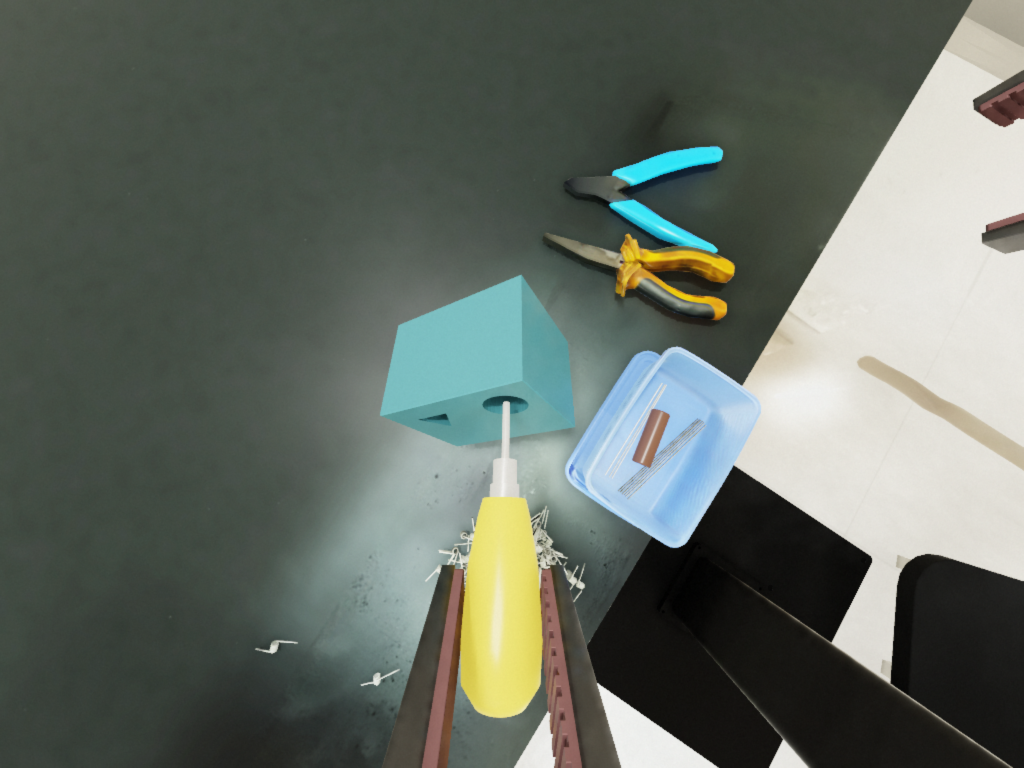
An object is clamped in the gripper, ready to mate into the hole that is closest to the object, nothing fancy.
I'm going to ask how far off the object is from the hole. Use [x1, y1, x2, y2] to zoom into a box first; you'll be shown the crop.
[360, 310, 620, 570]
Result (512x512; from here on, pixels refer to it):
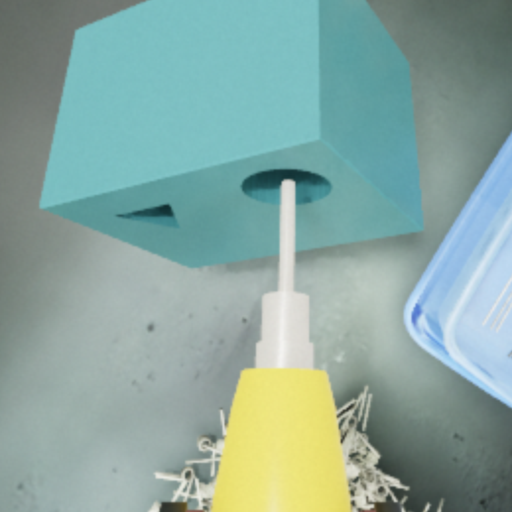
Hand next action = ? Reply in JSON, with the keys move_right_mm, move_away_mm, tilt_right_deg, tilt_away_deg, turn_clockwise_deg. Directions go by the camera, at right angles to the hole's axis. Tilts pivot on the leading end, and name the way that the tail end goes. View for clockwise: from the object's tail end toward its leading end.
{"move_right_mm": -0.4, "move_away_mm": 7.9, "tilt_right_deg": 0, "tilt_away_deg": -3, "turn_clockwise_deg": 0}
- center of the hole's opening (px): (286, 188)
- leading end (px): (288, 182)
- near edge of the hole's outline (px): (286, 168)
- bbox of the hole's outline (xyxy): [241, 169, 331, 204]
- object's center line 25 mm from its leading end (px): (285, 301)
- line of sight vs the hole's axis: 67°
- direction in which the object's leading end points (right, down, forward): [0.01, -0.91, 0.41]
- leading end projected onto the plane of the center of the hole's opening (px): (288, 173)
